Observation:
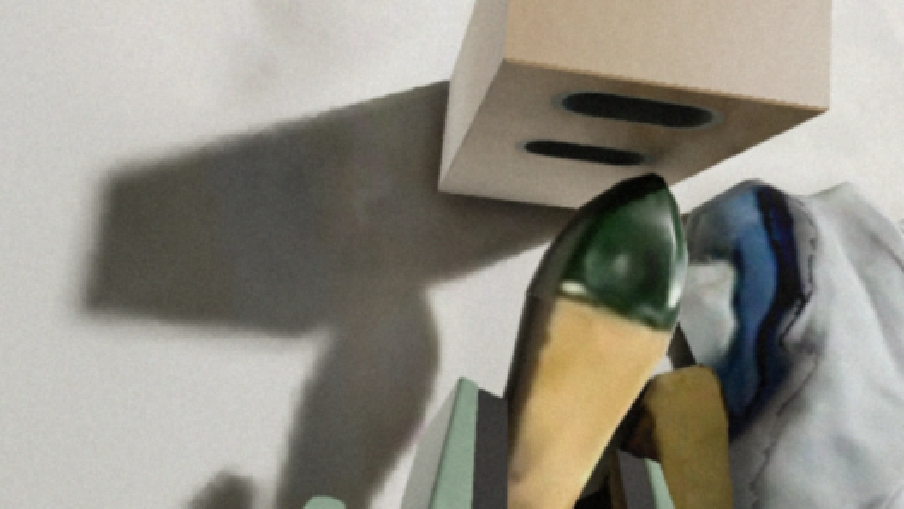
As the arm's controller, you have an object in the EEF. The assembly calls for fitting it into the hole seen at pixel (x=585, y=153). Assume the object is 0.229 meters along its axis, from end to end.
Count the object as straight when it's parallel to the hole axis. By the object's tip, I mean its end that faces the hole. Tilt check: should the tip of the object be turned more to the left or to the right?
left
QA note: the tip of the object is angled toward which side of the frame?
Right
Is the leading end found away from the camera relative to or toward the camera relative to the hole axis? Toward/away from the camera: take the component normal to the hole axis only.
Away
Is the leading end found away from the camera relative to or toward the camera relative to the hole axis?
Away
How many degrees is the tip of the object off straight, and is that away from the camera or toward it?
5°, away from the camera
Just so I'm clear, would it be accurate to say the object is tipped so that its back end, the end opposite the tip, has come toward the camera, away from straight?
Yes
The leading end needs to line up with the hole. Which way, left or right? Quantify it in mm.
Left, 18.0 mm
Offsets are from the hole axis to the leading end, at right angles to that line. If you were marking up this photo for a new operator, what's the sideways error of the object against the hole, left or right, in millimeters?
Right, 18.0 mm
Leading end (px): x=656, y=176
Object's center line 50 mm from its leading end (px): x=579, y=360
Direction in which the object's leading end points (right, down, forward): [0.41, -0.89, 0.22]
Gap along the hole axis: 2.6 mm
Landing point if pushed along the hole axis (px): x=657, y=166
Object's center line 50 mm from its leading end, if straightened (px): x=645, y=377
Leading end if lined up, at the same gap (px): x=584, y=163
